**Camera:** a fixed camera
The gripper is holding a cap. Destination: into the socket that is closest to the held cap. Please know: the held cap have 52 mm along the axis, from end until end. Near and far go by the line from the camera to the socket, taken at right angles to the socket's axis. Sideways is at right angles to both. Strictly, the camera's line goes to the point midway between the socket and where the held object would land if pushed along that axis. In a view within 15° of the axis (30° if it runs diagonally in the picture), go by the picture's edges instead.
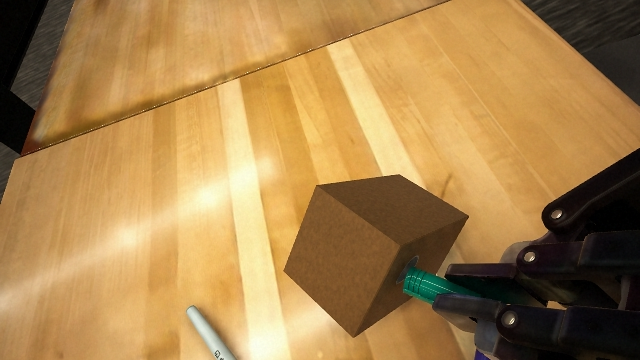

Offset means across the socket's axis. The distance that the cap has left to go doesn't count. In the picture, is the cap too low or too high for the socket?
It's too low in the picture.
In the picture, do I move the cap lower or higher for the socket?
Move it higher in the picture.
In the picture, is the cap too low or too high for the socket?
It's too low in the picture.
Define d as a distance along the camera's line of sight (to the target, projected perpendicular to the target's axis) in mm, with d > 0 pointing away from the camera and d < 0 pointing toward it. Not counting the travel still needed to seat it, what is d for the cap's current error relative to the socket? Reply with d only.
-8.8
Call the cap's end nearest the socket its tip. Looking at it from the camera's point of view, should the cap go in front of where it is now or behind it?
behind
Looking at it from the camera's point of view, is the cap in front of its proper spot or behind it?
front
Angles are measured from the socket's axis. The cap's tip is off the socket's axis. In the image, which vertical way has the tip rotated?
Down
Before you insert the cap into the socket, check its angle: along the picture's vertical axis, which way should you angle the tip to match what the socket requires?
Up
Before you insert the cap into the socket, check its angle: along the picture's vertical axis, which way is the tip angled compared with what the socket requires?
Down
